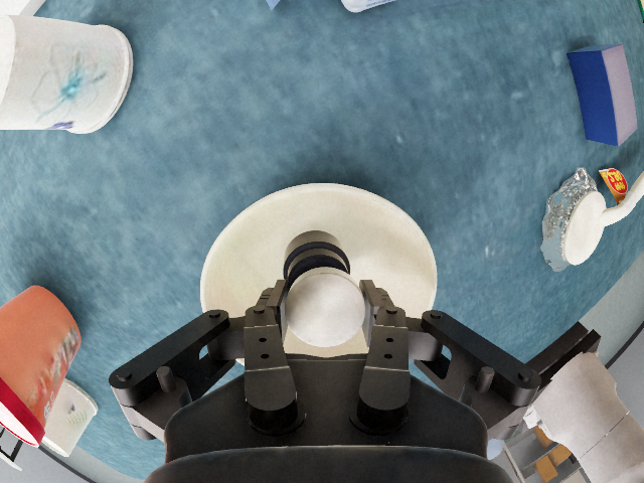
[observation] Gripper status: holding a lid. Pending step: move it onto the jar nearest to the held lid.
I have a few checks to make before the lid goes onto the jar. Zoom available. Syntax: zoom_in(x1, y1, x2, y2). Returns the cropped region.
zoom_in(250, 240, 370, 360)
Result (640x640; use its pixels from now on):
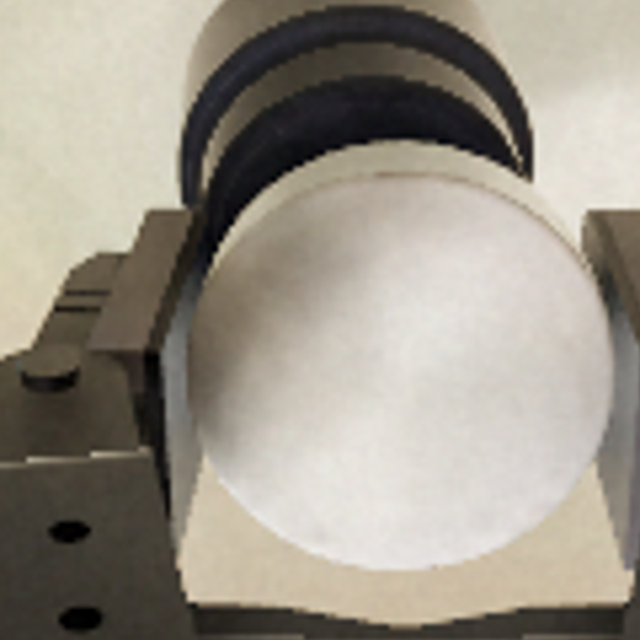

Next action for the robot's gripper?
Swing the lid's tail end 3° right and 16° to the far side, pivoting on its leading end. Move the lid 1.4 mm left and 6.2 mm to the near side. Then guide it straight on.

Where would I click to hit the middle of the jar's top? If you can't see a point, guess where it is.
(368, 235)

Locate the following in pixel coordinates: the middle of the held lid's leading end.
(399, 335)

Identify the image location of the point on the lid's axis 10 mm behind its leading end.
(400, 373)

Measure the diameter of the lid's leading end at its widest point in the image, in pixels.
400 px

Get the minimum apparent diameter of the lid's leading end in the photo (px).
372 px

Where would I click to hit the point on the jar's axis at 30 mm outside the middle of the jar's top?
(399, 419)

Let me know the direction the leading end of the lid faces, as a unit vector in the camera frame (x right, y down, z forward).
[0.00, -0.14, 0.99]

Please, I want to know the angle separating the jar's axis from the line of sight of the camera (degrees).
33°

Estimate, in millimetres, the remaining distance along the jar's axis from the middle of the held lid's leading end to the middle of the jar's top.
9.7 mm

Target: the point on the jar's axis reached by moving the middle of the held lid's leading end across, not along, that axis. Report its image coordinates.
(377, 288)

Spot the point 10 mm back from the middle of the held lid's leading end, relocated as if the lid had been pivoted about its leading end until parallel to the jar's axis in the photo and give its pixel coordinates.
(411, 397)

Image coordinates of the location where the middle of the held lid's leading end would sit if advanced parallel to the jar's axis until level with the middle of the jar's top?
(389, 281)
